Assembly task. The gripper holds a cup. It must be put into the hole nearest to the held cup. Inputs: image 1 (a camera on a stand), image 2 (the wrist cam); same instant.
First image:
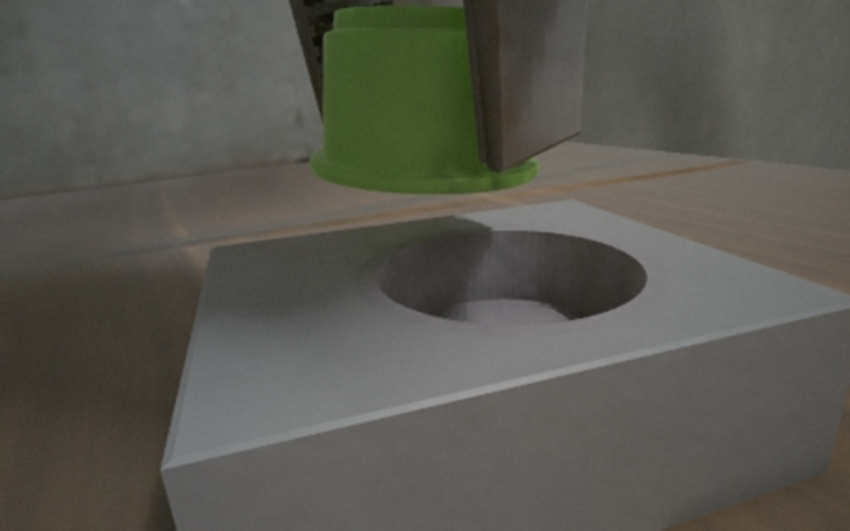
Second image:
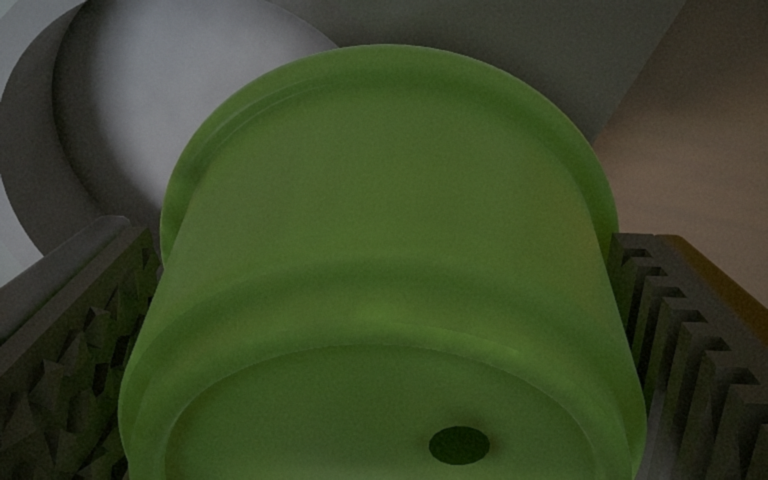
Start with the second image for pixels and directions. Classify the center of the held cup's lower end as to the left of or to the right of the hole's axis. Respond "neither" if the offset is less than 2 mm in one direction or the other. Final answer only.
right

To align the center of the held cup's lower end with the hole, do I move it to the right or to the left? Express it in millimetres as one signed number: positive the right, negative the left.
-23.3

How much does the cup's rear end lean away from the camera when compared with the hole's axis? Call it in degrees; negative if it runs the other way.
3

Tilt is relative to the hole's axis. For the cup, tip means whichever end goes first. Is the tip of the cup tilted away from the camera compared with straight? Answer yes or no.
no

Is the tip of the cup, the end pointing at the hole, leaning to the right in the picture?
Yes

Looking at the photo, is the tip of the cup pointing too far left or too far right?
It's pointing too far right.
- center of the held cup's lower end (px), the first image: [424, 168]
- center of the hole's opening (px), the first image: [506, 266]
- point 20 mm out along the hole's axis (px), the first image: [506, 168]
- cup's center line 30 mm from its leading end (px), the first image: [427, 21]
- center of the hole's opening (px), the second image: [205, 188]
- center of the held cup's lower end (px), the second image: [388, 259]
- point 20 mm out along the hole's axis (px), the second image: [172, 275]
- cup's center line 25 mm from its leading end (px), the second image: [380, 439]
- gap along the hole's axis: 17.8 mm
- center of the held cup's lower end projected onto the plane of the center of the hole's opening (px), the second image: [382, 184]
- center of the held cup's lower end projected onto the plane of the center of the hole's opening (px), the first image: [428, 244]

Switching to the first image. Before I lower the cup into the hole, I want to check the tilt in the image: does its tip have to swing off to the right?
Yes
